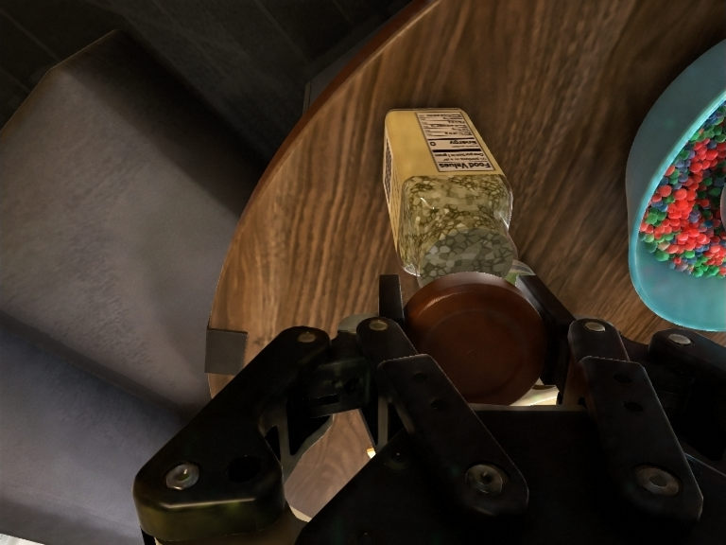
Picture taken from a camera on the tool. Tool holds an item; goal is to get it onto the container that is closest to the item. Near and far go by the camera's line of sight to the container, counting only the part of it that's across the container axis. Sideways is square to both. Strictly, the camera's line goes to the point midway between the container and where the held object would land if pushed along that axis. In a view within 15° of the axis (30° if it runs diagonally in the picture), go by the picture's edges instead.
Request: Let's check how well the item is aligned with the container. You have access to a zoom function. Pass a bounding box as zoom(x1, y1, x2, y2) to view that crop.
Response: zoom(300, 170, 560, 430)
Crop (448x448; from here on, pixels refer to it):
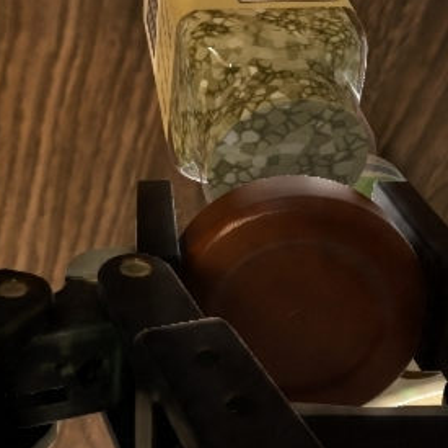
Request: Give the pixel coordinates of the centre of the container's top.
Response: [288, 170]
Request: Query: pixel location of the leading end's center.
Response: [286, 288]
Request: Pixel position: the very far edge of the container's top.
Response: [307, 228]
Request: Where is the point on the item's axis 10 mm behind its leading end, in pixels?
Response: [295, 315]
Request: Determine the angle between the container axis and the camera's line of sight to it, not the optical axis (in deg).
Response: 43°
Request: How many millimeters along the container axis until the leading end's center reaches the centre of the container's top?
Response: 29 mm
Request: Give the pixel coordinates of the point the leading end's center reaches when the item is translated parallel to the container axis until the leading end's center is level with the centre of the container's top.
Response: [254, 187]
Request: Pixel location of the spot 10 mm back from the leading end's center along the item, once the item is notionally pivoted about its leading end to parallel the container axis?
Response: [299, 331]
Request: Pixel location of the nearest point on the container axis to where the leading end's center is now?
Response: [325, 270]
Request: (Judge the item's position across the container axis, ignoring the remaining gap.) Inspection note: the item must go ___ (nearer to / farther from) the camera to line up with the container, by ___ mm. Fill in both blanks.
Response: Nearer to, 2 mm
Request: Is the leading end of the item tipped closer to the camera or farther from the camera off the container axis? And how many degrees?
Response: farther, 22°
